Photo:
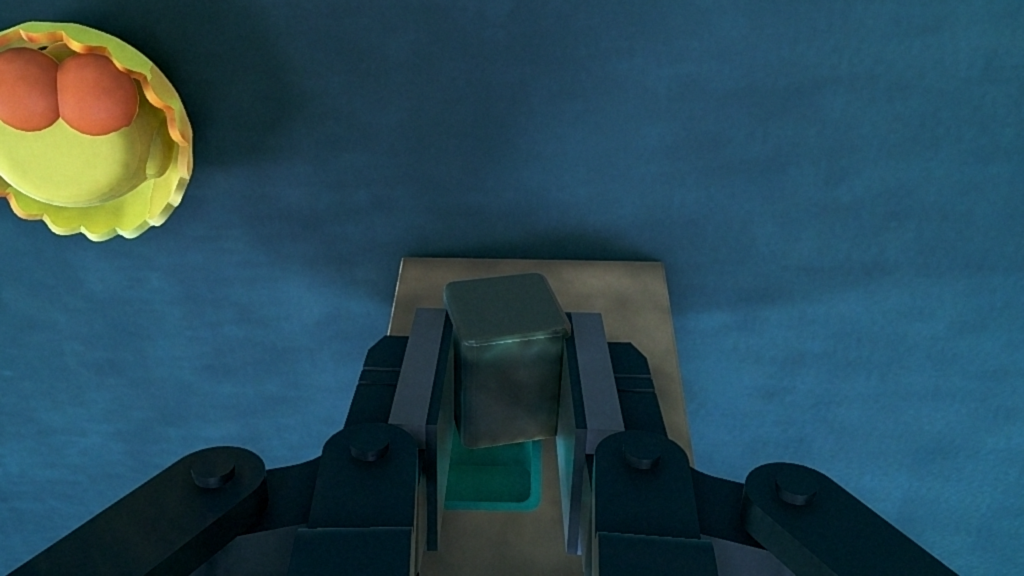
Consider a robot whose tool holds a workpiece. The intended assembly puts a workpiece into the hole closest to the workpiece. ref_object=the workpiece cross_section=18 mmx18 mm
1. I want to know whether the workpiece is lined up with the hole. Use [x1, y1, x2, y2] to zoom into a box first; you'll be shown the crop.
[300, 296, 580, 576]
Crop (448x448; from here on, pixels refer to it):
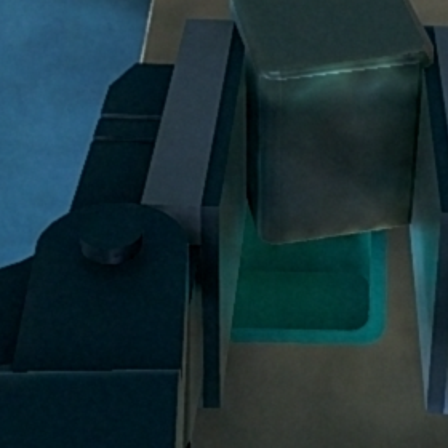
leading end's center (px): (324, 184)
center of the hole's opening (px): (287, 261)
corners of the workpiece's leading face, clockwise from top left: (228, 144), (381, 124), (425, 226), (260, 251)
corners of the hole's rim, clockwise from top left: (212, 197), (371, 200), (369, 330), (197, 326)
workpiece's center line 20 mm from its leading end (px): (328, 35)
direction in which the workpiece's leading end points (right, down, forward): [-0.03, 0.84, 0.54]
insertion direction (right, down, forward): [0.00, 0.76, 0.65]
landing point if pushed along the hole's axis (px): (324, 260)
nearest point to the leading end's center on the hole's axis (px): (285, 185)

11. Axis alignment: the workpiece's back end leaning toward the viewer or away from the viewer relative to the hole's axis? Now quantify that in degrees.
away, 7°

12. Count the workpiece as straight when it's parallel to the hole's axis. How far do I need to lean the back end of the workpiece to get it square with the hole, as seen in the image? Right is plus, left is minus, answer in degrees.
-2°

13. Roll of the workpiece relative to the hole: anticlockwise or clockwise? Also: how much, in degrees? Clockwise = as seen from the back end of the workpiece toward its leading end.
anticlockwise, 15°

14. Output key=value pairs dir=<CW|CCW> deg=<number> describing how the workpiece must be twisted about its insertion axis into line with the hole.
dir=CW deg=15

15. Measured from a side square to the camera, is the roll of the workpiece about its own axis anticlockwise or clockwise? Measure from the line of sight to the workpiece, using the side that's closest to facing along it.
anticlockwise

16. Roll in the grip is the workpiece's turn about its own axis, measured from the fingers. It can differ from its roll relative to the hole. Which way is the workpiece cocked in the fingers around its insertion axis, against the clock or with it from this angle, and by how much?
Against the clock, 15°
